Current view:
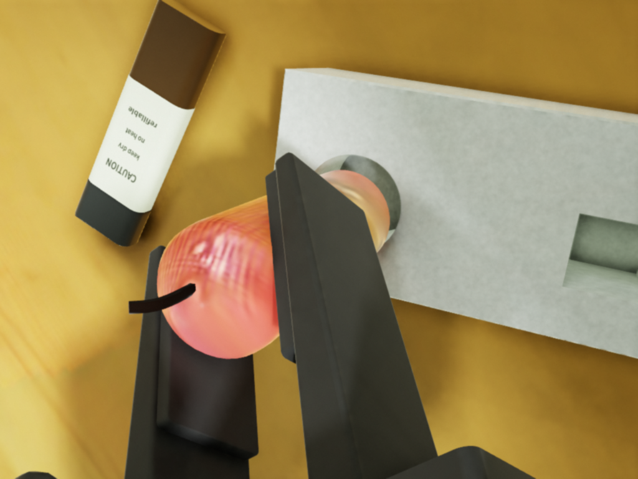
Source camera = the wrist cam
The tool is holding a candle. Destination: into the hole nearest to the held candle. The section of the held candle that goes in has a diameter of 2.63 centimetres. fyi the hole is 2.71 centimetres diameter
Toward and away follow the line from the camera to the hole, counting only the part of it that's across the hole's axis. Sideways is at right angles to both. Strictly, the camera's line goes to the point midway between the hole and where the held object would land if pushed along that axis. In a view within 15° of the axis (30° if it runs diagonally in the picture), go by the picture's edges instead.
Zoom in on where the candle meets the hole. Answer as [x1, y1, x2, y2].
[100, 80, 440, 420]
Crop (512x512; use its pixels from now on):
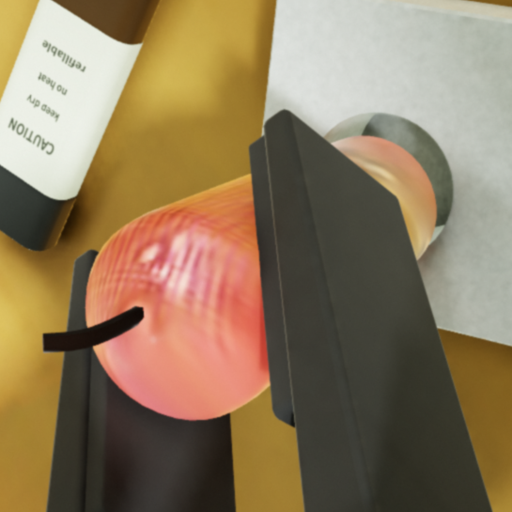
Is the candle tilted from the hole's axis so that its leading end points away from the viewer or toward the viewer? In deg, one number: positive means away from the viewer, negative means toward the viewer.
0
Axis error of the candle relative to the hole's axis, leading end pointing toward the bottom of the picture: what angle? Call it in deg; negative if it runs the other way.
1
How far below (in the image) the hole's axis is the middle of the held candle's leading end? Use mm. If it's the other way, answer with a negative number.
2
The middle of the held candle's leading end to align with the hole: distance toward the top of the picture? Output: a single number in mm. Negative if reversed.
2
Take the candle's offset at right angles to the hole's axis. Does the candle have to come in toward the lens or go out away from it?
in
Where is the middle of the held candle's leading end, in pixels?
x=367, y=207
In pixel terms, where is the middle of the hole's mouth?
x=378, y=187
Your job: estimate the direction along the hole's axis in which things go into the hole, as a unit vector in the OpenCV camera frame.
[0.35, -0.23, 0.91]
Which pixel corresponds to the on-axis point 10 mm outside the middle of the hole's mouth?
x=360, y=198
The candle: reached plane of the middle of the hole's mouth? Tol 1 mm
Yes
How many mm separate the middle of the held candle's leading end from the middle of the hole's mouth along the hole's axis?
0 mm
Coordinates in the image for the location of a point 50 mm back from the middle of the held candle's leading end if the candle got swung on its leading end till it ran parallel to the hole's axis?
x=252, y=280
